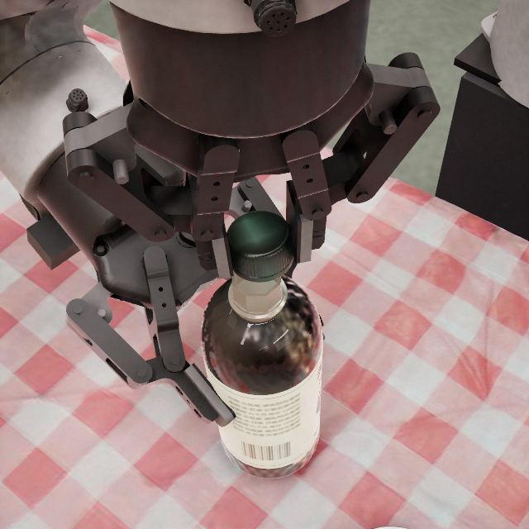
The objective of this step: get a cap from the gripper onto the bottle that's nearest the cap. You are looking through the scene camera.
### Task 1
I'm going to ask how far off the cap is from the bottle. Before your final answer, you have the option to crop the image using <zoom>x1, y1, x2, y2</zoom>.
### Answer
<zoom>200, 220, 310, 330</zoom>
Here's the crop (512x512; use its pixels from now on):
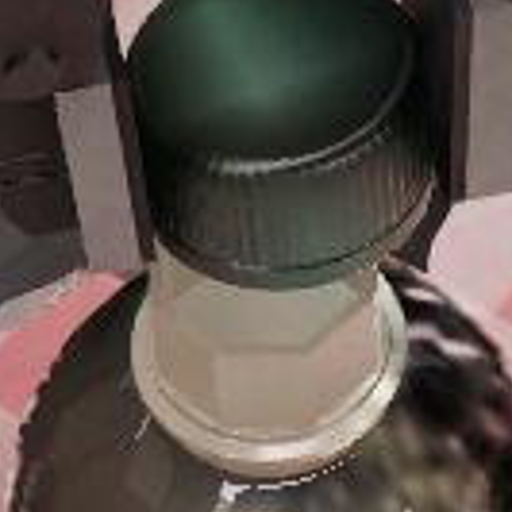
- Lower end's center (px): [286, 176]
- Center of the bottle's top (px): [262, 261]
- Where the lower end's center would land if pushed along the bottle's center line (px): [289, 222]
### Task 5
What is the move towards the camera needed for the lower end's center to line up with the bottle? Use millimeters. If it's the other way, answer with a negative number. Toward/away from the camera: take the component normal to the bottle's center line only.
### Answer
4.5
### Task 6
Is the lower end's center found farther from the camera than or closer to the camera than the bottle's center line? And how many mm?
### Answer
Farther, 4.5 mm
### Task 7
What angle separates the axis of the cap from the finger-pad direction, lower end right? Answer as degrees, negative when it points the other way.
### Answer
0
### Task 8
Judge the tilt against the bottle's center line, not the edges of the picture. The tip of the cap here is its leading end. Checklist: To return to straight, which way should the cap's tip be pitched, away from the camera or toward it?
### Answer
The tip should be pitched 5° away from the camera.
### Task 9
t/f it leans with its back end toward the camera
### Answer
false
